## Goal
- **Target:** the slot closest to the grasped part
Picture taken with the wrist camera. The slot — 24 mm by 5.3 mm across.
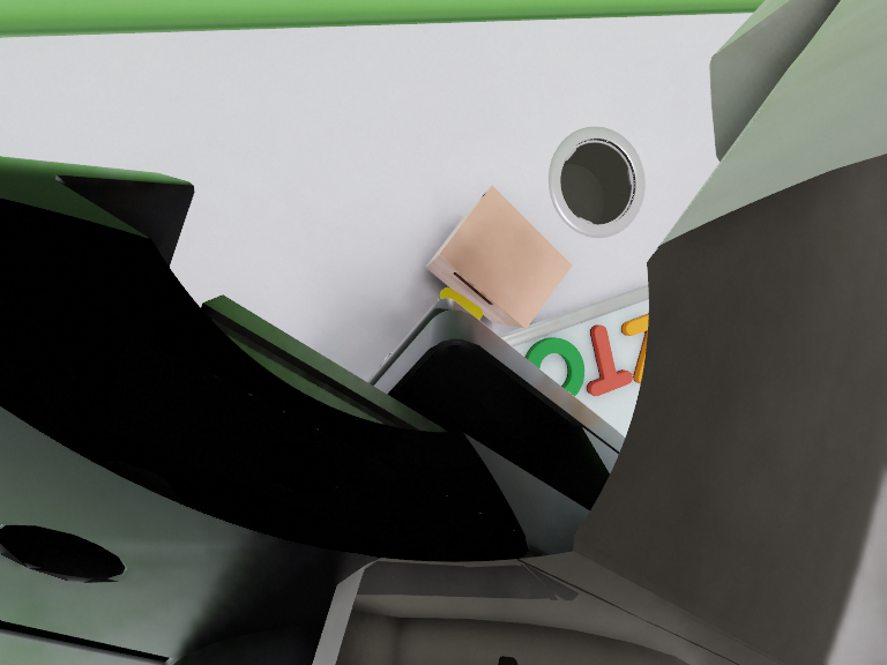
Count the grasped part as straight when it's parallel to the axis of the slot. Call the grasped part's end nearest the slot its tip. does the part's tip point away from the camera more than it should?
yes
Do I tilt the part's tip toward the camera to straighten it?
Yes.
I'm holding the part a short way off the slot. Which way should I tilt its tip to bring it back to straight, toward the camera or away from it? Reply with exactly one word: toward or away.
toward
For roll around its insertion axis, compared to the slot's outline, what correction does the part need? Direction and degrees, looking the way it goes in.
Clockwise 7.1°
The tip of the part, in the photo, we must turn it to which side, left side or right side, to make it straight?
right
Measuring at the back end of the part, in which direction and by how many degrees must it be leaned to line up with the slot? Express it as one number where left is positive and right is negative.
+4.1°
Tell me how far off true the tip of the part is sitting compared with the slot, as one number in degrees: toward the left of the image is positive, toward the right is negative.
4.1°
